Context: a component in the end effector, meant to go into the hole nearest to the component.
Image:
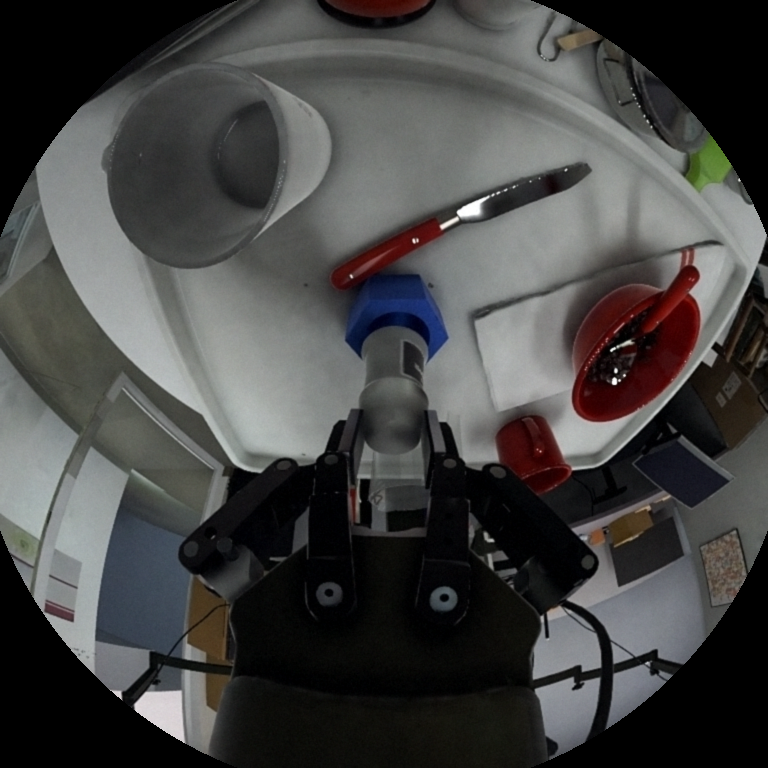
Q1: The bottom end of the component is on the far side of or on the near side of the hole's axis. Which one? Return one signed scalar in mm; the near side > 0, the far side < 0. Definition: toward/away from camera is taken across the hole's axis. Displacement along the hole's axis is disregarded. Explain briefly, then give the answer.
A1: Leading end at (394, 352), hole at (397, 339)
Gap along the axis ≈ 9.0 mm
Pushed straight in, it lands at (394, 344)
Its miss has a component of 4.7 px to the far side
Scale that way ≈ 1.14 px/mm
Offset = 4.7 / 1.14 = 4.1 mm
=> -4.1
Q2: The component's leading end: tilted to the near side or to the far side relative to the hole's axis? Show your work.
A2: Leading end at (394, 352)
50 mm back along its center line: (393, 411)
If it were straight, that would be at (399, 412)
The difference has a component of 1.5 px to the near side
At about 1.12 px/mm, that's 1.5 / 1.12 = 1.3 mm
Its rear end leans asin(1.3 / 50) = 1° that way, so its leading end points to the far side
=> Far side
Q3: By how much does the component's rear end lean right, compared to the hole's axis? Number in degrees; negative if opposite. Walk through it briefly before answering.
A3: Leading end at (394, 352)
50 mm back along its center line: (393, 411)
If it were straight, that would be at (399, 412)
The difference has a component of 5.8 px left
At about 1.84 px/mm, that's 5.8 / 1.84 = 3.2 mm
Its rear end leans asin(3.2 / 50) = 4° that way, so its leading end points right
=> -4
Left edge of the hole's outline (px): (364, 342)
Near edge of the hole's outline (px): (395, 311)
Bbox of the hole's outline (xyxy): [364, 311, 430, 363]
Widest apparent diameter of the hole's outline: 66 px
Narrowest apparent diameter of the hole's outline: 52 px
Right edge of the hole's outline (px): (430, 337)
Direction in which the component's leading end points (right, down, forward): [0.05, -0.71, 0.70]
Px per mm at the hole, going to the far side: 1.2
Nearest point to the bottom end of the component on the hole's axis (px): (398, 347)
